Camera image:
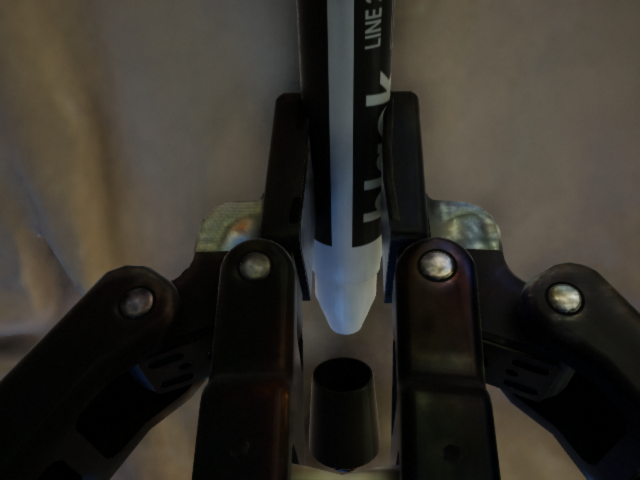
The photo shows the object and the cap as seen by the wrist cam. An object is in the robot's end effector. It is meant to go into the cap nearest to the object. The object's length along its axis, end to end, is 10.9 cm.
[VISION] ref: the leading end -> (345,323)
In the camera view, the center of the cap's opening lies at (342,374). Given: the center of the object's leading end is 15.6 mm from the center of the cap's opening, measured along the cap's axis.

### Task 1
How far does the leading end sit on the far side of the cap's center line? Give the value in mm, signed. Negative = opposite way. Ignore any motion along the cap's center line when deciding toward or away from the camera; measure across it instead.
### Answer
-0.7
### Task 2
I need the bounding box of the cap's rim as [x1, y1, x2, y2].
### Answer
[314, 358, 371, 391]
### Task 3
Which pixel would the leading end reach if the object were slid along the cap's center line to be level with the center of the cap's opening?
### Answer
(346,375)
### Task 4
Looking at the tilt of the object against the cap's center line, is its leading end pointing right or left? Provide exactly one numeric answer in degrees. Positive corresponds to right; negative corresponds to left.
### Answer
-0.9
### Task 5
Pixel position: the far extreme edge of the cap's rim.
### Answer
(342,357)
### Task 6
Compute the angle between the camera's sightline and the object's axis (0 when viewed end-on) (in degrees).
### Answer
48.4 deg
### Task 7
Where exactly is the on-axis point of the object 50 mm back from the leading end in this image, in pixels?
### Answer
(345,137)
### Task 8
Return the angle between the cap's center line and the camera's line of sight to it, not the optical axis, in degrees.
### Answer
54.2 deg
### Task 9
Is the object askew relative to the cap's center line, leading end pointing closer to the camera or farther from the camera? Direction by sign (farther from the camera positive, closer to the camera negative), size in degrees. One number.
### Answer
+10.2
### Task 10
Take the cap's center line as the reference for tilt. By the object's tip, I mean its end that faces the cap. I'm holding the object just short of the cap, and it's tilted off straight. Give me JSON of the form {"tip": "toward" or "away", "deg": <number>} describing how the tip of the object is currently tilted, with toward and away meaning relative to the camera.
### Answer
{"tip": "away", "deg": 10.2}
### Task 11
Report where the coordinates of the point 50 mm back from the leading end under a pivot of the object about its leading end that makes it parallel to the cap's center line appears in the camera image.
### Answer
(341,122)
